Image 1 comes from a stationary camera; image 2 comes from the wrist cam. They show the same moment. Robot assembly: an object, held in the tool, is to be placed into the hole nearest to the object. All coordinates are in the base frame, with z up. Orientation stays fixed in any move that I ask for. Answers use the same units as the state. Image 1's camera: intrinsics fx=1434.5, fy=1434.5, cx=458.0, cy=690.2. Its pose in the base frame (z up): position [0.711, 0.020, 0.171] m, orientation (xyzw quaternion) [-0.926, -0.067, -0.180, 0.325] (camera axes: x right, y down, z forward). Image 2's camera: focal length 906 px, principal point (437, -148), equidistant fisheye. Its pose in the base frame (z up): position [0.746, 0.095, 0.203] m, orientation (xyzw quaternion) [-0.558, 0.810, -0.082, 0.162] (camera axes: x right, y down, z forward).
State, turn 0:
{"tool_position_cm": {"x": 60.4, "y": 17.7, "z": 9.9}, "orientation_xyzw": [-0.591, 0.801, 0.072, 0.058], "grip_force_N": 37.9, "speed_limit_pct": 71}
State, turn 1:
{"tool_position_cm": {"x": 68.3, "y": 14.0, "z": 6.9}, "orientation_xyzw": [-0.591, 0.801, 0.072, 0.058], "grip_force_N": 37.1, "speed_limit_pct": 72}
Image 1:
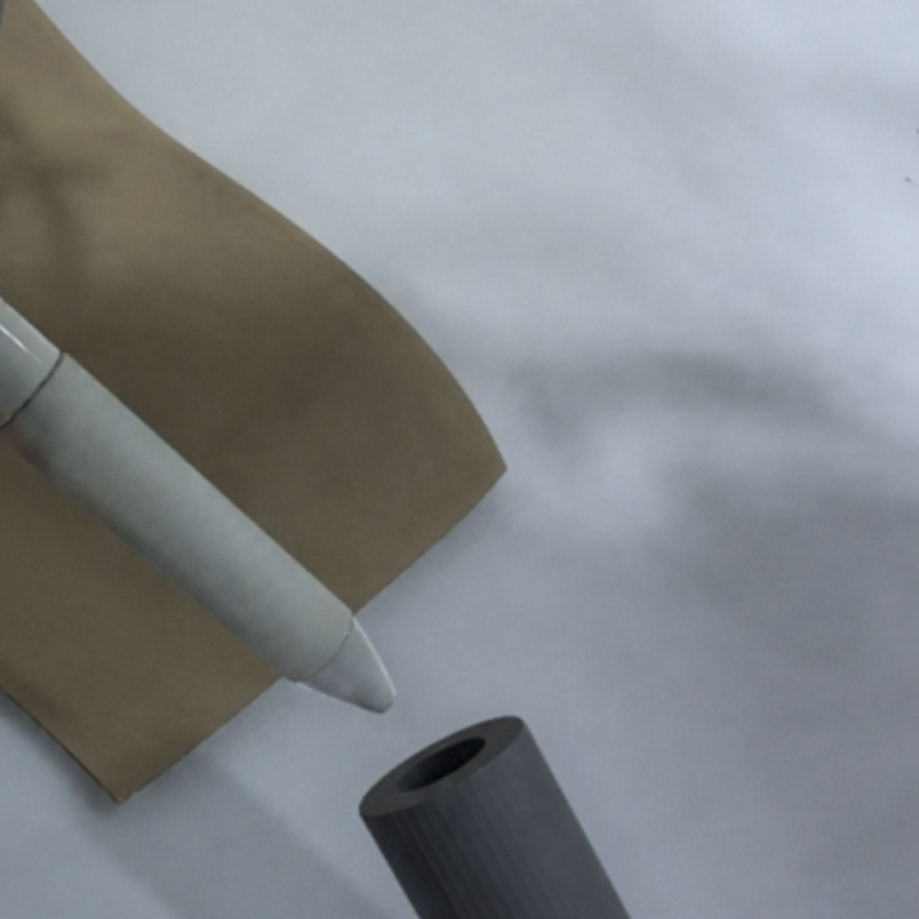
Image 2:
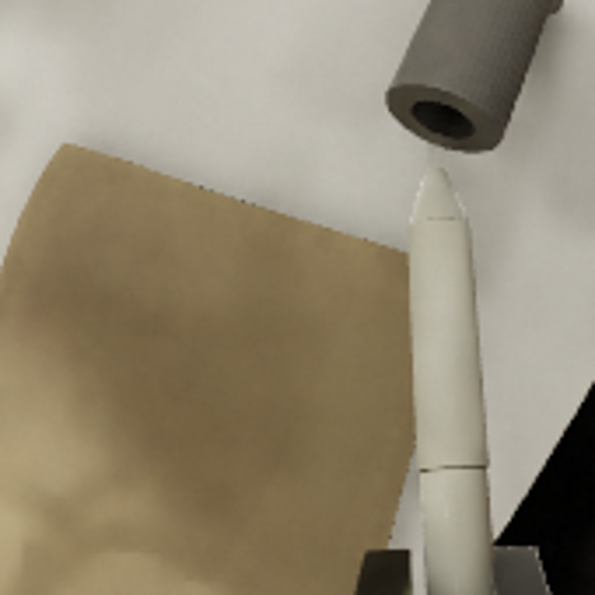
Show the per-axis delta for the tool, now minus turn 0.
{"x": 7.9, "y": -3.7, "z": -3.0}
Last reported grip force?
37.1 N
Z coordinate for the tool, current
6.9
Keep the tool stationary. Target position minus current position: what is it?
{"x": 0.0, "y": 0.0, "z": 0.0}
